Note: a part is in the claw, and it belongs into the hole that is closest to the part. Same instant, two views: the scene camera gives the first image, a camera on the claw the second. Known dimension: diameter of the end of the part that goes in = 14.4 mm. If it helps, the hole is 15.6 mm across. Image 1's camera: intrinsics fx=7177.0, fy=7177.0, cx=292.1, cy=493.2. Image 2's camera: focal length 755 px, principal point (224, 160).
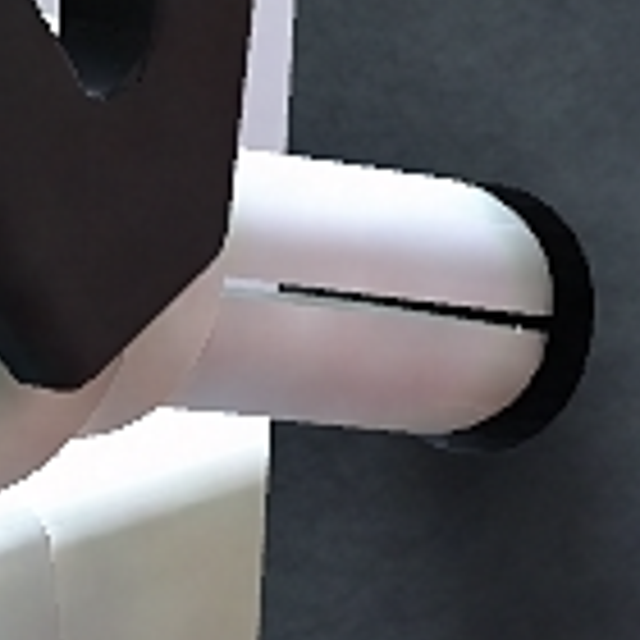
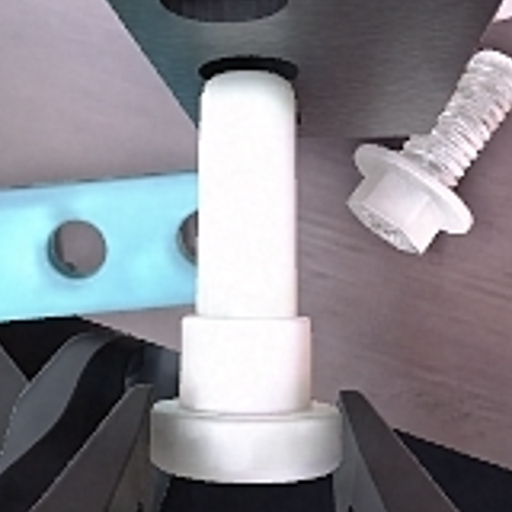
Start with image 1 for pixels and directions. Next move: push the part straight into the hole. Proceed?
Yes. It's lined up and straight, so guide it straight in.
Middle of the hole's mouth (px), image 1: (478, 318)
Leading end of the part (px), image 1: (464, 310)
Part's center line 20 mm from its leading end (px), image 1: (259, 285)
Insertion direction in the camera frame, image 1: [0.57, 0.06, 0.82]
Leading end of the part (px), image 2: (248, 80)
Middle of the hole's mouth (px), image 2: (248, 72)
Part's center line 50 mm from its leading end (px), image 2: (245, 420)
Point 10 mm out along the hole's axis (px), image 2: (248, 135)
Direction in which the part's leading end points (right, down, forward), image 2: [0.01, -0.98, 0.19]
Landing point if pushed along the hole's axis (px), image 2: (248, 71)
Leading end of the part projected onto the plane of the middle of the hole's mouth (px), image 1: (478, 312)
